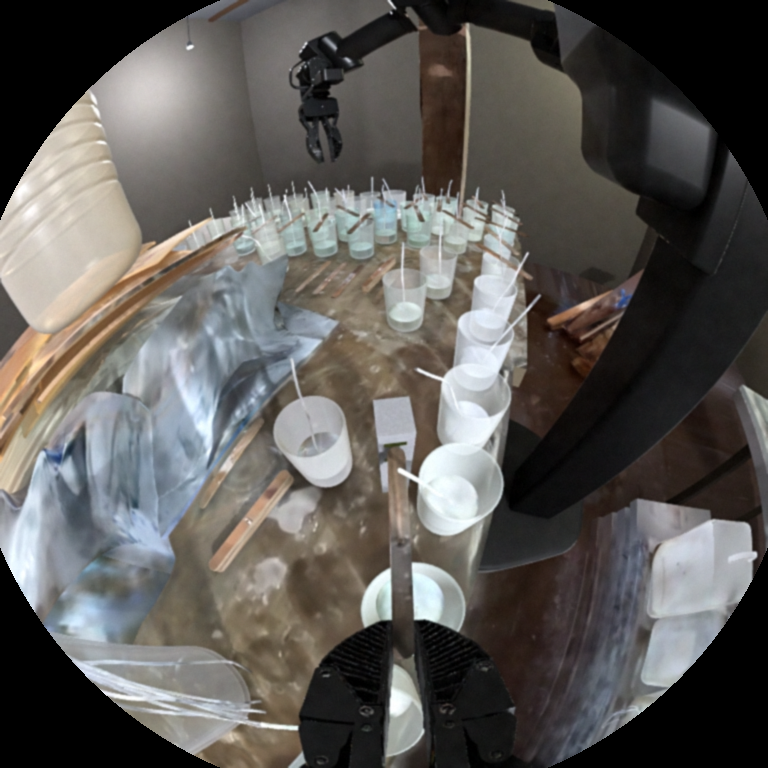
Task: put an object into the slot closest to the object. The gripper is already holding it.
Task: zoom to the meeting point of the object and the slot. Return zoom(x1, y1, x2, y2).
zoom(340, 400, 440, 500)
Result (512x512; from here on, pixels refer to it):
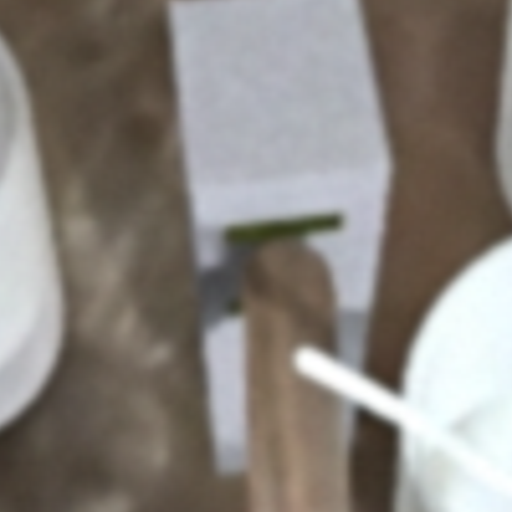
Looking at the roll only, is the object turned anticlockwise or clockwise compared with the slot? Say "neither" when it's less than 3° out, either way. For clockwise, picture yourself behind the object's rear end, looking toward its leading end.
Clockwise
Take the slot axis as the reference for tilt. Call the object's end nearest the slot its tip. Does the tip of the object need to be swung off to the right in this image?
No.
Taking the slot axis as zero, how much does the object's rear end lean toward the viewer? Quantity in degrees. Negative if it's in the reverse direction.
4
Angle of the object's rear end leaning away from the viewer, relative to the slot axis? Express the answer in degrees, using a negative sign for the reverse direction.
-4
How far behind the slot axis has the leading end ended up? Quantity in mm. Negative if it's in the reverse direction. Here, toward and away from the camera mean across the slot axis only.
2.5
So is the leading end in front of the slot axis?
No
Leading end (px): (285, 242)
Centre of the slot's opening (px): (284, 228)
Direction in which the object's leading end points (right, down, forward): [-0.02, -0.73, 0.68]
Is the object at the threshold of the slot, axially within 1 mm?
Yes
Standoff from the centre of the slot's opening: 0.7 mm
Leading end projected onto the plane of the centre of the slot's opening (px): (285, 237)
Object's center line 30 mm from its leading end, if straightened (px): (320, 475)
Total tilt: 6°
